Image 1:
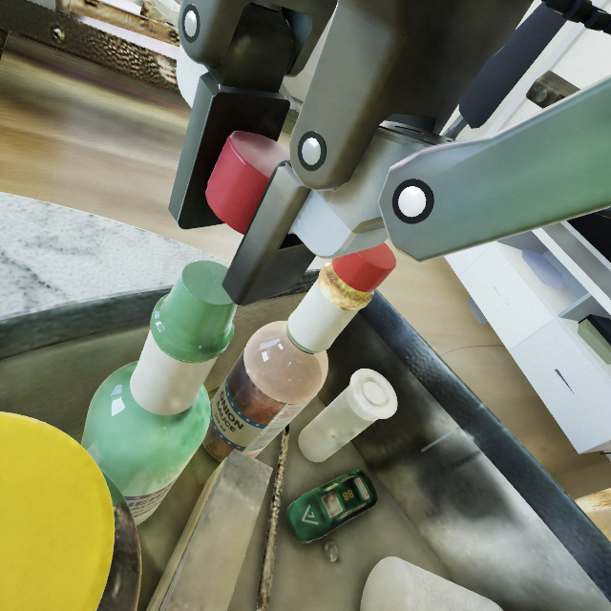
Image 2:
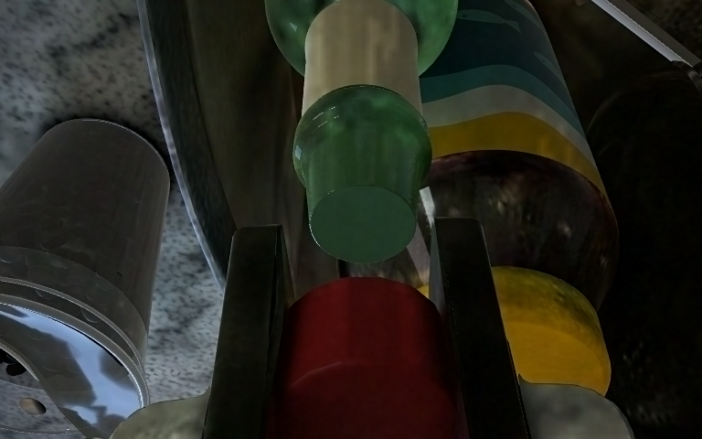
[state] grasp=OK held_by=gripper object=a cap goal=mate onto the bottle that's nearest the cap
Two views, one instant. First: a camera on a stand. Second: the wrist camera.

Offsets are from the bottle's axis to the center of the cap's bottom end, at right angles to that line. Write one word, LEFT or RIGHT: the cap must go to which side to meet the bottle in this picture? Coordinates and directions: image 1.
LEFT
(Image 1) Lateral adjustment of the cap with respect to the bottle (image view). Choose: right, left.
Left
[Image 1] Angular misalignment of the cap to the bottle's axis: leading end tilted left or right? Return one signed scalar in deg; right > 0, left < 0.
-4
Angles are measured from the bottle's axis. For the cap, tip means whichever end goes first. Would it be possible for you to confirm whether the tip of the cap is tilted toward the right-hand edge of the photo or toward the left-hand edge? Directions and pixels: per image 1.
It is tilted toward the left-hand edge.
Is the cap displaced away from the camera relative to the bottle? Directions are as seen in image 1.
Yes
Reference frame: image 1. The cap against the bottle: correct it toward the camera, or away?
toward the camera
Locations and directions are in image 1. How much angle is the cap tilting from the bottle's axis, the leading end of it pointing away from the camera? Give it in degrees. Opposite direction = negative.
-2
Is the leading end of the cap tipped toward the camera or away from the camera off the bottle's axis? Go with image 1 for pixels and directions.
toward
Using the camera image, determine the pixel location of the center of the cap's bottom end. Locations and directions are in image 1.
(250, 211)
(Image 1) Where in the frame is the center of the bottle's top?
(213, 281)
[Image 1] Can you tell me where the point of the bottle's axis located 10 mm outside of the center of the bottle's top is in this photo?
(224, 256)
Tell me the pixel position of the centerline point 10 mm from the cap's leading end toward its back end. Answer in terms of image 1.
(269, 178)
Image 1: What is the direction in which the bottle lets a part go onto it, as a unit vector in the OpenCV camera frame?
[-0.46, 0.64, 0.62]
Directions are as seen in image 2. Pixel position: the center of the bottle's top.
(362, 226)
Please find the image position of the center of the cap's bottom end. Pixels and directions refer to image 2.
(362, 338)
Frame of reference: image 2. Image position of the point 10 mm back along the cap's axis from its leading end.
(364, 396)
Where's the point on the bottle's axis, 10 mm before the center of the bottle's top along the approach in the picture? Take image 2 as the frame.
(362, 269)
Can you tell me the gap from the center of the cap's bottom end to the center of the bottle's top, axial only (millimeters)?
25.1 mm
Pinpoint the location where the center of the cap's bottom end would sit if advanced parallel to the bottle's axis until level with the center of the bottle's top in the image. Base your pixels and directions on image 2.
(362, 217)
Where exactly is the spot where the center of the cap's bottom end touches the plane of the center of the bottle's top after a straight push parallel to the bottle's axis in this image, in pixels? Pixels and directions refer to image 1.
(218, 280)
